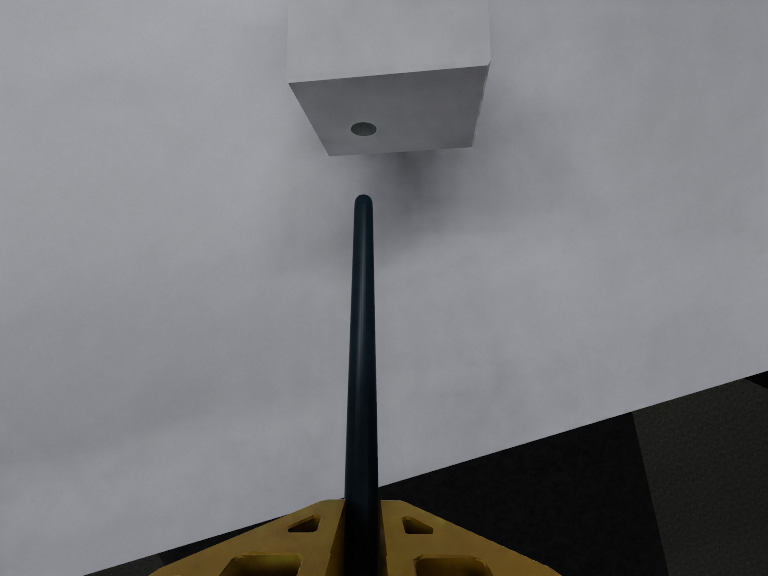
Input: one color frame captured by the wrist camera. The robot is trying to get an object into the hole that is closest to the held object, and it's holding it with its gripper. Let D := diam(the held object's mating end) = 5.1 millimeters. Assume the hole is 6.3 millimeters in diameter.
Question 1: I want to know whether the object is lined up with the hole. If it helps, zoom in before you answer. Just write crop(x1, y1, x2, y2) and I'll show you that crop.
crop(250, 90, 500, 340)
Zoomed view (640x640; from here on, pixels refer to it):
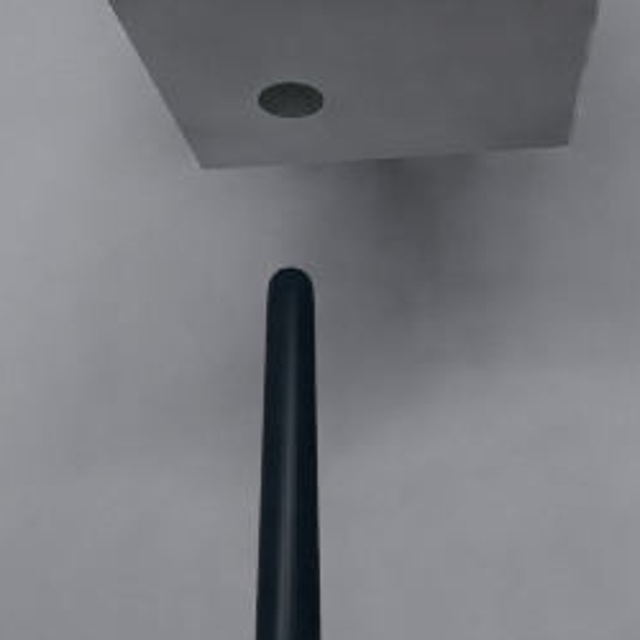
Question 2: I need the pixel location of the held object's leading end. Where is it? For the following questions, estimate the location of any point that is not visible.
(290, 269)
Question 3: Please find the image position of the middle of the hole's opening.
(291, 100)
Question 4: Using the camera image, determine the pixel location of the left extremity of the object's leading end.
(268, 269)
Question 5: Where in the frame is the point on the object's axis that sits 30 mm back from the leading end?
(288, 583)
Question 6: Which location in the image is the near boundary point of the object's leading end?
(290, 260)
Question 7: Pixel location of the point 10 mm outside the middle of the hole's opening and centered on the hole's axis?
(291, 200)
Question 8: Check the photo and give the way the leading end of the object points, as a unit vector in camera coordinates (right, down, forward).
[0.00, -0.98, 0.18]
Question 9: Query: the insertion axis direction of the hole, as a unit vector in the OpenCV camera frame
[-0.01, -0.99, 0.14]
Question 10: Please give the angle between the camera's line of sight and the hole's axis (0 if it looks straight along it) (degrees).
60°
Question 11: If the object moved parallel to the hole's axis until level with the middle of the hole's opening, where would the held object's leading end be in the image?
(290, 114)
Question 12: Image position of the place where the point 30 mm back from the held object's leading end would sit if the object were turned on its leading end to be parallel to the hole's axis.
(290, 584)
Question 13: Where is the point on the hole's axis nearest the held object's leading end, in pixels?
(290, 260)
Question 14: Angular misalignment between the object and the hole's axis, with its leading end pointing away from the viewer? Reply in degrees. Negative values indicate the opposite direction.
2
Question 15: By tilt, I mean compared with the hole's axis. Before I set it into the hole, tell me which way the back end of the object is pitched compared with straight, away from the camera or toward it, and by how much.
Toward the camera by 2°
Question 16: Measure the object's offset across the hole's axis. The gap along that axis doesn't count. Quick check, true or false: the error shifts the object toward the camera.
False
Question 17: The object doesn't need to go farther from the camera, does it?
No, it doesn't.
